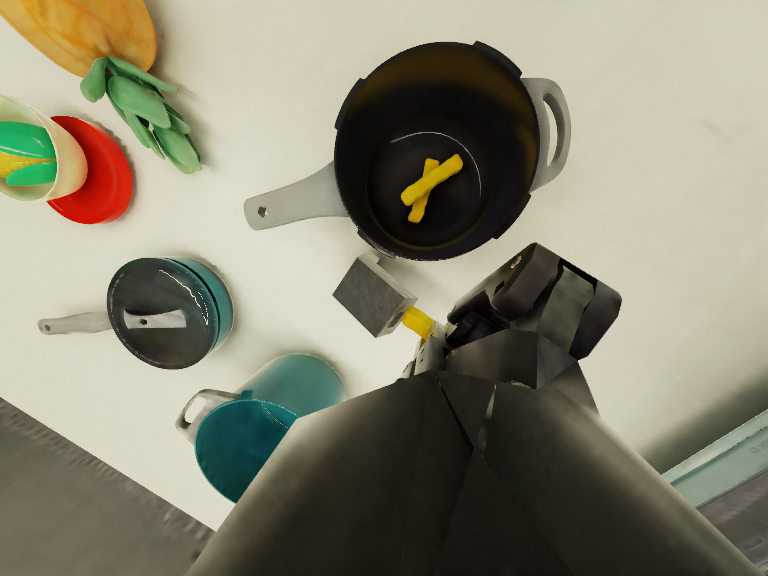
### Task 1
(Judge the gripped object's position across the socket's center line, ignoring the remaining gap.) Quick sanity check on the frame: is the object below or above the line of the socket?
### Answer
Above
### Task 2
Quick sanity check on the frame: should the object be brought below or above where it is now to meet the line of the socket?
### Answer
Below
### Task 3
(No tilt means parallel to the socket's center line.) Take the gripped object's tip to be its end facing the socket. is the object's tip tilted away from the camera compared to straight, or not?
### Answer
no
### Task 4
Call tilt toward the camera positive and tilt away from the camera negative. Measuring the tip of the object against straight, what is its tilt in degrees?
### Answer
+6°
